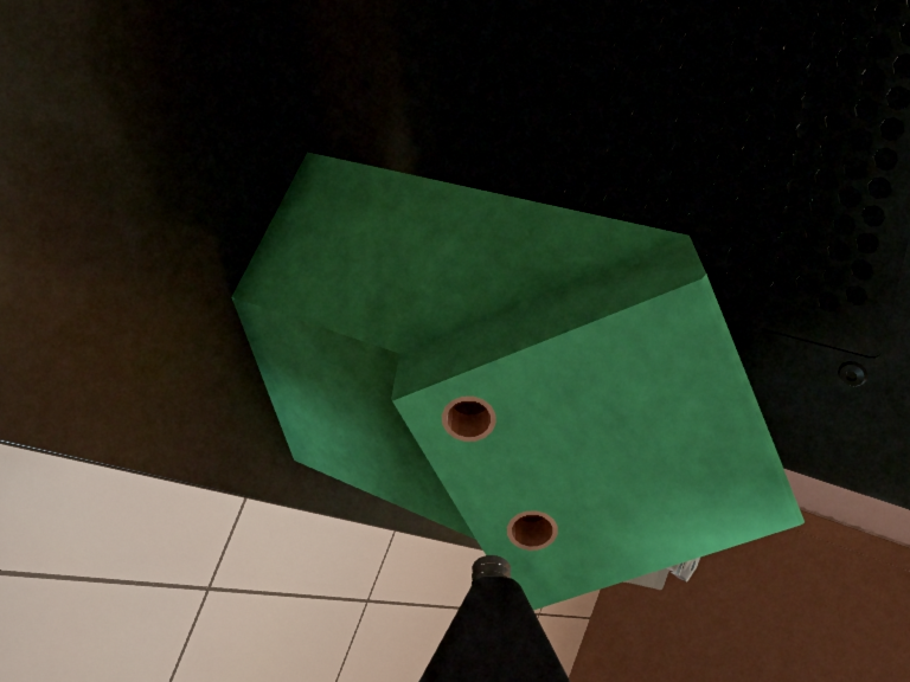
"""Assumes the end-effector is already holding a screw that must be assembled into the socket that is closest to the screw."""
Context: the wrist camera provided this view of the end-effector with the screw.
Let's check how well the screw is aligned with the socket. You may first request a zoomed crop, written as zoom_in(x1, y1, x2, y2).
zoom_in(340, 330, 620, 610)
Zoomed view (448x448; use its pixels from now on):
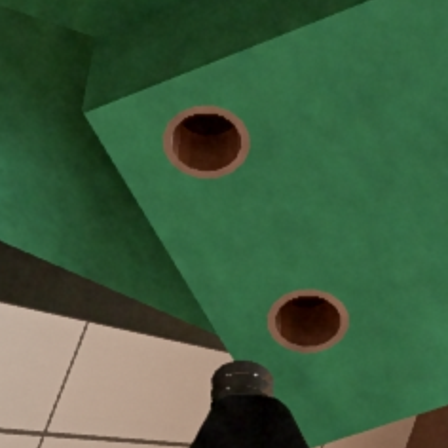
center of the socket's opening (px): (206, 142)
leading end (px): (242, 376)
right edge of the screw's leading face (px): (274, 377)
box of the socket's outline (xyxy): [171, 112, 241, 171]
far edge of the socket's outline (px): (205, 171)
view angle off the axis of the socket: 34 deg
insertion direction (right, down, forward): [0.04, -0.49, 0.87]
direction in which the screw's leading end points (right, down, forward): [0.04, -0.54, 0.84]
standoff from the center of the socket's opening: 28.6 mm
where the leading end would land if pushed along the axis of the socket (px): (245, 162)
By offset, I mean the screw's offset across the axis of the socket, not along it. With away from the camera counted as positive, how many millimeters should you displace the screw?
-2.0 mm
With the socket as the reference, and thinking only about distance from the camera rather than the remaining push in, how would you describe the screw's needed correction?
Closer to the camera
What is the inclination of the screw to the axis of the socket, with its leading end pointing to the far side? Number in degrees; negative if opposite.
-4
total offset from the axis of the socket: 4.2 mm
